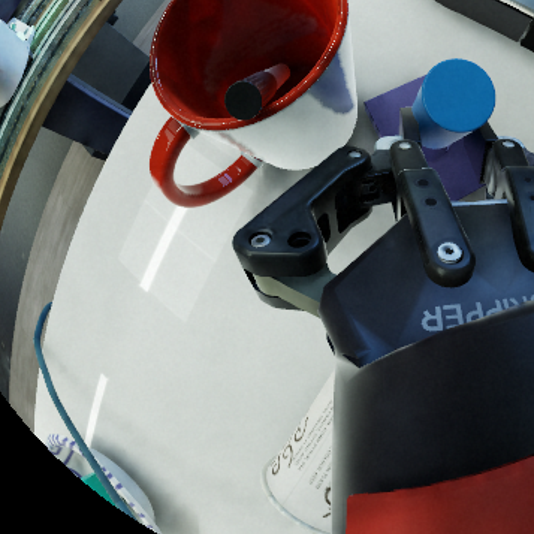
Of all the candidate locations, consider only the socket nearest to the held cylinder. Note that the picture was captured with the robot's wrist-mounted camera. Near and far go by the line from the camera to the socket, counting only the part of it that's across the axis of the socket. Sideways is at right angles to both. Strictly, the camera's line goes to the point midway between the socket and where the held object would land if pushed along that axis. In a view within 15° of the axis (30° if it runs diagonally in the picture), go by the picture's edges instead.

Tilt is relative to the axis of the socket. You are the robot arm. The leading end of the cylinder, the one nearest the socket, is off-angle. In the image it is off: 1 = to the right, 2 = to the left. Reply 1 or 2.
2

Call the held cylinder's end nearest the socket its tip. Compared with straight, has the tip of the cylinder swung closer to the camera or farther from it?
farther

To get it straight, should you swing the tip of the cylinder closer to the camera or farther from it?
closer

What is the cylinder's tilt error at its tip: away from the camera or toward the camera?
The tip is off by 7° away from the camera.

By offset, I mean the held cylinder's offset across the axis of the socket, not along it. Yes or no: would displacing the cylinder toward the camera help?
Yes

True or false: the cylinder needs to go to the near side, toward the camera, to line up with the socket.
True

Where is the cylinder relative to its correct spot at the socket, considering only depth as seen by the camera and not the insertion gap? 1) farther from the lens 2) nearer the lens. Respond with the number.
1
